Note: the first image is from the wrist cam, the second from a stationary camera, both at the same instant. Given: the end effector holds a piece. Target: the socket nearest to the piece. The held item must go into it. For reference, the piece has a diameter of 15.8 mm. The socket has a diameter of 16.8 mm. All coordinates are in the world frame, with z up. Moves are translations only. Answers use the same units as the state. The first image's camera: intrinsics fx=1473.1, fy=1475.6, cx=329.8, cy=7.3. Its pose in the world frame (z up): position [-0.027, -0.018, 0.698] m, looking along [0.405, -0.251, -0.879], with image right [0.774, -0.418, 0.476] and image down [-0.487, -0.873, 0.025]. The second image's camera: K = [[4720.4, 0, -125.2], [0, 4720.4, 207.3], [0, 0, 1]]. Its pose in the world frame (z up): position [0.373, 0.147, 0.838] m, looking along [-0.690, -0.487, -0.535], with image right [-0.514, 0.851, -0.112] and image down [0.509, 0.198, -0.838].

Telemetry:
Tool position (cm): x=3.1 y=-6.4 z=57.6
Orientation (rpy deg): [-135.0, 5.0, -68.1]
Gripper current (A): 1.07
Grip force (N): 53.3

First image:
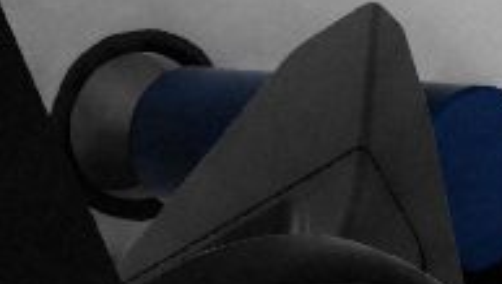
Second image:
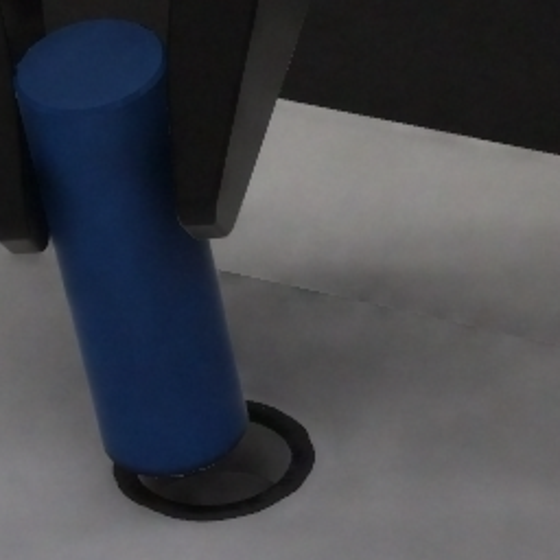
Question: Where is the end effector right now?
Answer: x=3.1 y=-6.4 z=57.6

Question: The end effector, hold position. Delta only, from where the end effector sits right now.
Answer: x=0.0 y=0.0 z=0.0

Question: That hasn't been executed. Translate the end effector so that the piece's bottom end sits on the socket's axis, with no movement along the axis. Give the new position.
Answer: x=2.8 y=-6.1 z=57.6
